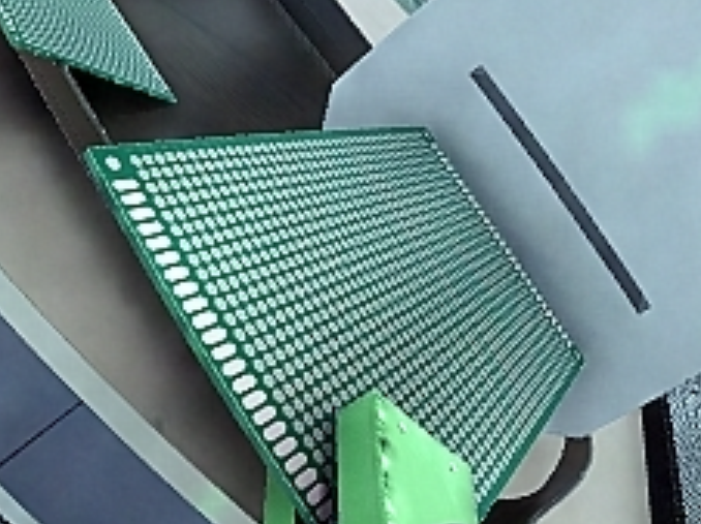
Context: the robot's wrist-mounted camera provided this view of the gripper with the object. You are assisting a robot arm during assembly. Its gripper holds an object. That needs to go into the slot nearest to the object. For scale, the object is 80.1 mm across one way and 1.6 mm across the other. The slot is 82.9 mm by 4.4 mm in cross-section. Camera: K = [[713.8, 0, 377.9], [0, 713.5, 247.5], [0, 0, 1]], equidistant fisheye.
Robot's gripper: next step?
Tilt the object's rear end 4 degrees right and 2 degrees down in the image, pivoting on its leading end. Move the object 14.6 mm right and 15.3 mm up in the image. Then push it straight in.
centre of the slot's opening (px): (562,189)
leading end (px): (504,243)
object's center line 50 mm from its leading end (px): (434,281)
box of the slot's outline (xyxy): [468, 64, 651, 315]
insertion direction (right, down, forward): [0.40, -0.22, 0.89]
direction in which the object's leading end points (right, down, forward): [0.46, -0.17, 0.87]
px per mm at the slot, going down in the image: 3.6
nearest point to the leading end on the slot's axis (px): (558,192)
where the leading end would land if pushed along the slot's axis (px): (509,238)
